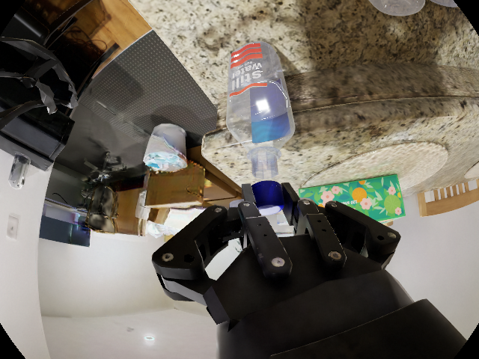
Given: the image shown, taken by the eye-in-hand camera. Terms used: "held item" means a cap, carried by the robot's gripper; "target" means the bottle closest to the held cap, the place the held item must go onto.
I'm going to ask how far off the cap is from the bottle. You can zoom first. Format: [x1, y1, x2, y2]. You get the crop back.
[210, 150, 310, 250]
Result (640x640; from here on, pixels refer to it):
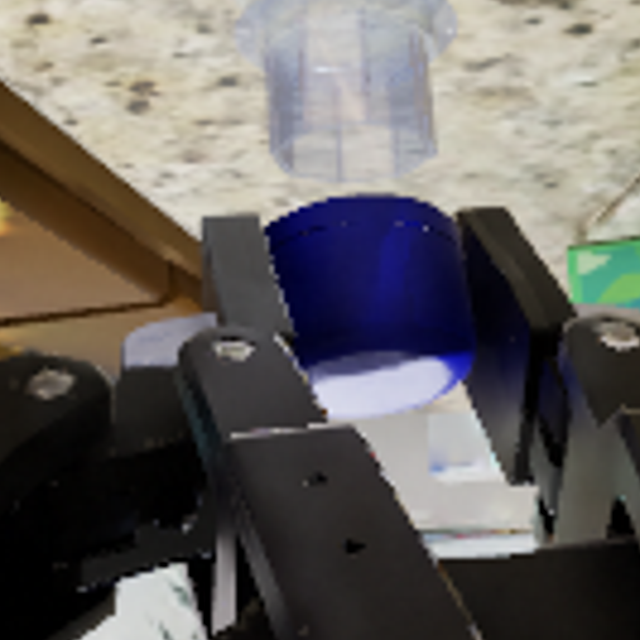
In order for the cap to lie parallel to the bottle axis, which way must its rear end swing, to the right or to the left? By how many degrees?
left, 3.0°
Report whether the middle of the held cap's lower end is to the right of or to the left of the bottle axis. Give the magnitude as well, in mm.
left, 0.7 mm
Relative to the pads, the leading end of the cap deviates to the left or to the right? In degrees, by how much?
right, 0.8°
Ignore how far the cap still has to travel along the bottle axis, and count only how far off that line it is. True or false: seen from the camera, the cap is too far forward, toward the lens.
False
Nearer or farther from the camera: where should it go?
nearer
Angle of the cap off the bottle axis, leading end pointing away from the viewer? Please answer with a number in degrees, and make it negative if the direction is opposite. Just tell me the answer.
10.6
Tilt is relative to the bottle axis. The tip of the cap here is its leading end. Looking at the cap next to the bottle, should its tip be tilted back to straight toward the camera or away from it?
Its tip should be tilted back toward the camera.
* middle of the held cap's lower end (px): (354, 247)
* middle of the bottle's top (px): (354, 154)
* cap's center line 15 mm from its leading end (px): (365, 346)
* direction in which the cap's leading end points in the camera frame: [-0.03, -0.85, 0.52]
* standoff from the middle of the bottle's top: 12.7 mm
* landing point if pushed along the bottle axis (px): (349, 162)
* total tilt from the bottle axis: 11.0°
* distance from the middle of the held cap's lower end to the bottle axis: 2.9 mm
